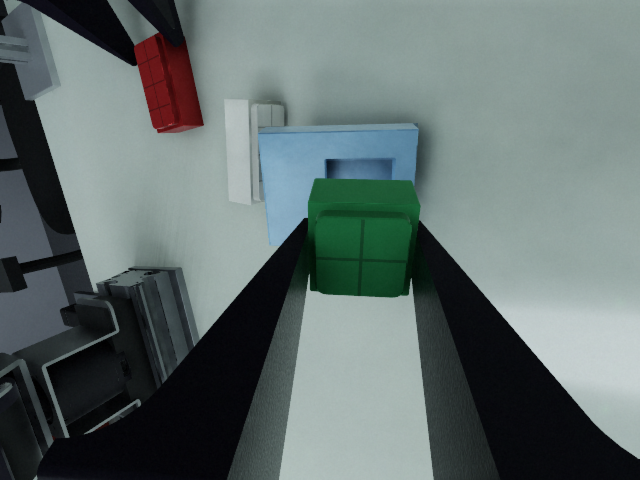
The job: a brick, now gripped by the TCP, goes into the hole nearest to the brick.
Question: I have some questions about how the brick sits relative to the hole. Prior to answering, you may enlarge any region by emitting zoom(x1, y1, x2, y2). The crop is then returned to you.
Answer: zoom(220, 90, 440, 310)
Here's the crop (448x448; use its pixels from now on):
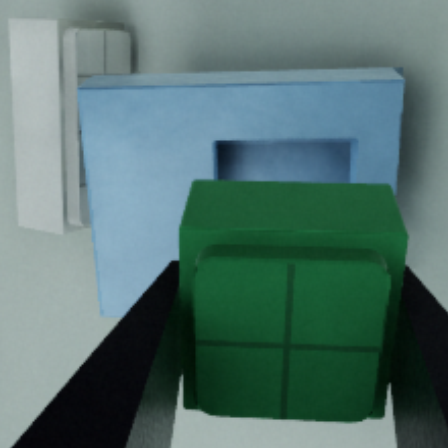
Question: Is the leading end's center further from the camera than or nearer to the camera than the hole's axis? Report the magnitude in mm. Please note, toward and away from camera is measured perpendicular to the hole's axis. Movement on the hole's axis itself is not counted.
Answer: 9.5 mm nearer
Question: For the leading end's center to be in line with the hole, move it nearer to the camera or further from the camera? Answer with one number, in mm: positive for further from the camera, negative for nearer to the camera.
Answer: +9.5
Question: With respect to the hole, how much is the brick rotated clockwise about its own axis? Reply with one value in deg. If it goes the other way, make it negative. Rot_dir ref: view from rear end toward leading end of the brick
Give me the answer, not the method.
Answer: +2
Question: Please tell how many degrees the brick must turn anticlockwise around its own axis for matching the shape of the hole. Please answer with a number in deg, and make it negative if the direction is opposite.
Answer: +2
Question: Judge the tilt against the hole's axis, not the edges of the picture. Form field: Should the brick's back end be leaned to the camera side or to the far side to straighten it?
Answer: The back end should be leaned 4° to the camera side.
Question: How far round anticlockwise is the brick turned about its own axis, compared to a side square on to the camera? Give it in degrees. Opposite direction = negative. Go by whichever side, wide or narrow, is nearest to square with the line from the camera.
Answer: -3
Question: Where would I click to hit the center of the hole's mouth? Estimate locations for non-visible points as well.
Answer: [284, 208]
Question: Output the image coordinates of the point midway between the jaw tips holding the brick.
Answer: [287, 280]
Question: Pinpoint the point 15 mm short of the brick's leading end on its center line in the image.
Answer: [286, 315]
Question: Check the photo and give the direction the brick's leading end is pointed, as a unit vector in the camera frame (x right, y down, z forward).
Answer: [0.09, -0.48, 0.87]
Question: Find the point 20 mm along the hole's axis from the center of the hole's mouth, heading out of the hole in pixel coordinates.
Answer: [286, 236]
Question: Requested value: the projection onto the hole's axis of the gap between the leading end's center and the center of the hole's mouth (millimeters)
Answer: 63.3
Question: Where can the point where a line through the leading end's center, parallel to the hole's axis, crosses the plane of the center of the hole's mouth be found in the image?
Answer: [280, 171]
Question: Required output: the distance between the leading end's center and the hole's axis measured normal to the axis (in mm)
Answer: 9.5
